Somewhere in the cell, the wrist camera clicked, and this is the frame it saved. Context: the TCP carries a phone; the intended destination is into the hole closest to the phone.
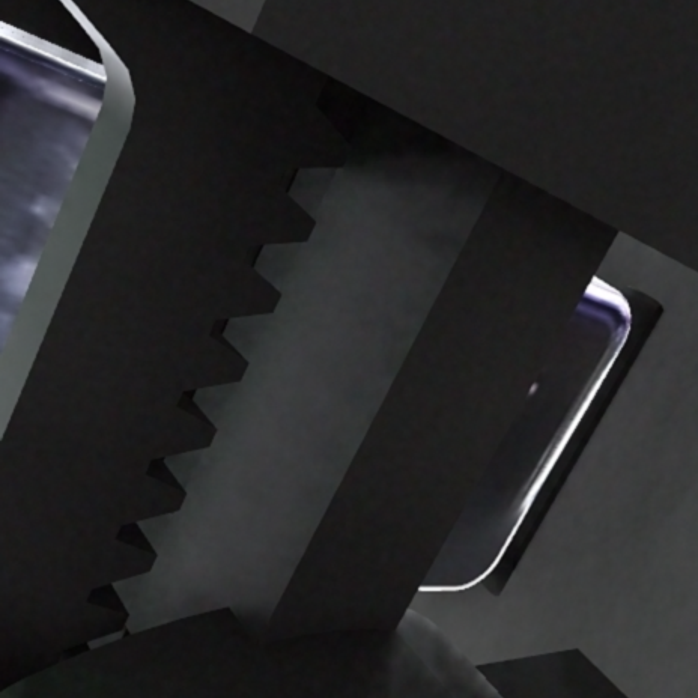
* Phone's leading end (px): (546, 442)
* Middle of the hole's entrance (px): (559, 444)
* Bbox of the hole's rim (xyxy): [465, 281, 666, 600]
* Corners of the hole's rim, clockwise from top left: (625, 281), (666, 306), (496, 600), (465, 565)
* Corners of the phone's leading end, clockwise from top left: (602, 303), (637, 326), (493, 576), (465, 546)
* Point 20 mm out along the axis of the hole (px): (503, 433)
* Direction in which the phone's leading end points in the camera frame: [0.68, 0.17, 0.71]
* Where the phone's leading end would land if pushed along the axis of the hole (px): (551, 443)
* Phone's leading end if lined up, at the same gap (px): (554, 443)
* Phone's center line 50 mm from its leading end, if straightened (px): (385, 411)
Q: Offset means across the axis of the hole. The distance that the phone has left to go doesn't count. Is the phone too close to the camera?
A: No.
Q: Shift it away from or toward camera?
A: Toward
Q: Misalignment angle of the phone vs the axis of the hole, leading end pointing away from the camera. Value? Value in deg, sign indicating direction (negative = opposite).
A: 0
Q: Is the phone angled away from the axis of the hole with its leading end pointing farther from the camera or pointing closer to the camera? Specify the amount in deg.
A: 0°
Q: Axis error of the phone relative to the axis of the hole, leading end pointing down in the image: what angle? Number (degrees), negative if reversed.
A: 0
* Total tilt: 0°
